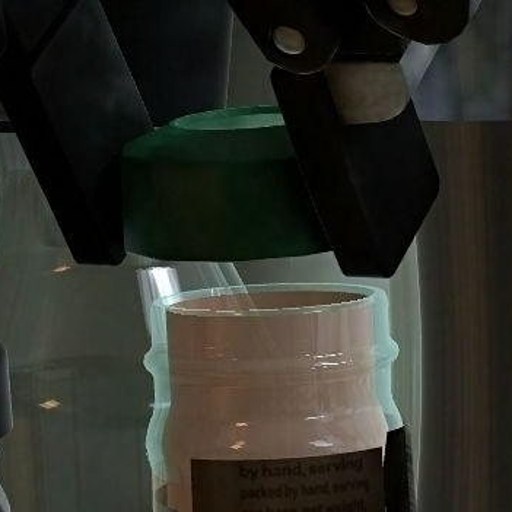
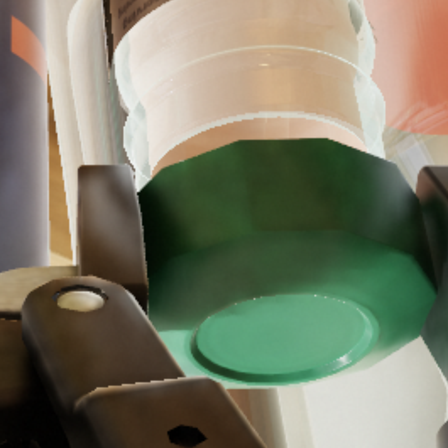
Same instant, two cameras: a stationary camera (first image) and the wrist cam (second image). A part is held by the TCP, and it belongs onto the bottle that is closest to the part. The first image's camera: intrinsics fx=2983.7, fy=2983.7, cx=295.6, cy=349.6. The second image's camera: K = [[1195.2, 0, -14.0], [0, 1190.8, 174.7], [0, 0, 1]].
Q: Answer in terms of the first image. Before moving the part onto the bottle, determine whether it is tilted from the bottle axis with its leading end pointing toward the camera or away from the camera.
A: away
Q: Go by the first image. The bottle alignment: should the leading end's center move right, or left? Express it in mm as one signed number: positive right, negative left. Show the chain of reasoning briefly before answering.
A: Leading end at [262, 235], bottle at [268, 296]
Gap along the axis ≈ 9.1 mm
Pushed straight on, it lands at [265, 297]
Its miss has a component of 3.4 px left
Scale that way ≈ 6.82 px/mm
Offset = 3.4 / 6.82 = 0.5 mm
Answer: 0.5
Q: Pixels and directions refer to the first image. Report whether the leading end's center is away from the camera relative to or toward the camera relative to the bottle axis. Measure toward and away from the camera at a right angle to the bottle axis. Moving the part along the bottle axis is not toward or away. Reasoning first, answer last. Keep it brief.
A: The first image: leading end at [262, 235], bottle at [268, 296]
The second image: leading end at [264, 229], bottle at [258, 181]
Let g be the gap along the axis, d the offset away from the first image's camera, and s the offset to the right in the first image
s ≈ -0.5 mm
In the first image it looks 8.8 mm out along the axis: 0.99 g + 0.12 d = 8.8
In the second image it looks 6.7 mm out along the axis: 0.85 g + 0.5 d + 0.16 s = 6.7
Solving: g = 9.1 mm, d = -2.0 mm
Answer: toward
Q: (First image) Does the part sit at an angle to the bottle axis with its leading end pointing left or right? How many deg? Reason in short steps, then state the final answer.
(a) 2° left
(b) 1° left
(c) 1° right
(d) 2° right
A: Leading end at [262, 235]
10 mm back along its center line: [257, 168]
If it were straight, that would be at [259, 167]
The difference has a component of 2.4 px left
At about 6.88 px/mm, that's 2.4 / 6.88 = 0.3 mm
Its back end leans asin(0.3 / 10) = 2° that way, so its leading end points right
Answer: d
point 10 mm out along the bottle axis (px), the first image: [265, 228]
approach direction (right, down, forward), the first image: [0.04, 0.99, 0.13]
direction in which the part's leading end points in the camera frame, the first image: [0.08, 0.98, 0.21]
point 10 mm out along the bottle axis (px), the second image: [266, 242]
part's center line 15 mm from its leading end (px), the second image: [277, 324]
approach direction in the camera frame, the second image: [0.01, -0.84, 0.54]
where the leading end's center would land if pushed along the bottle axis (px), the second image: [256, 174]
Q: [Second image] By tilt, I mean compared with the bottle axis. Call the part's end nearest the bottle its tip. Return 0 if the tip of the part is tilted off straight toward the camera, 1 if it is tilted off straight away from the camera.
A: 1
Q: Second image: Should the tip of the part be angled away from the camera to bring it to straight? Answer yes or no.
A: no
